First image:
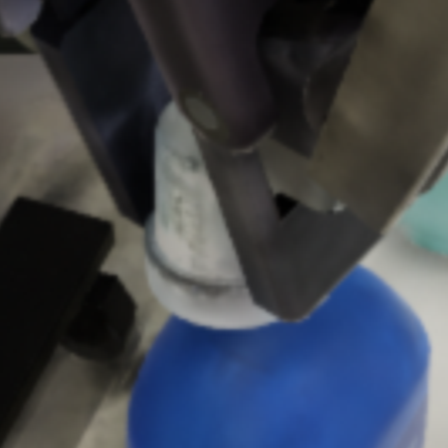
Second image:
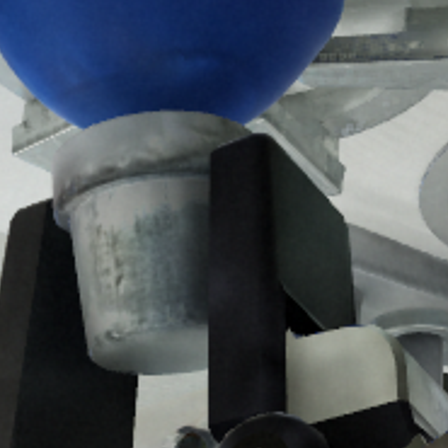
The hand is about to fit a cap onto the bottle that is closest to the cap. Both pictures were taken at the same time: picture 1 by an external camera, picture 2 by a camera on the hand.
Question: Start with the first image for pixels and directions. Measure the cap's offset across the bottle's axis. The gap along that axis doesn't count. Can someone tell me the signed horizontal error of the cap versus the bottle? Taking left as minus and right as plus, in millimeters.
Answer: -4.6 mm
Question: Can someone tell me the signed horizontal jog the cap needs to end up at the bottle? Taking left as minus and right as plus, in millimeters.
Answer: +4.6 mm
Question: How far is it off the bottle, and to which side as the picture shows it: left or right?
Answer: 4.6 mm to the left
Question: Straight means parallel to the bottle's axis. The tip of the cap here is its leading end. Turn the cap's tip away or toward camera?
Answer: away
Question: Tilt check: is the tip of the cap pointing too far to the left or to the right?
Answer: right
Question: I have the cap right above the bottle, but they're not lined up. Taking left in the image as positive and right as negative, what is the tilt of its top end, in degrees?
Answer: 2°
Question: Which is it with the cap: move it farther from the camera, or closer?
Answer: Move it closer to the camera, 3.6 mm.
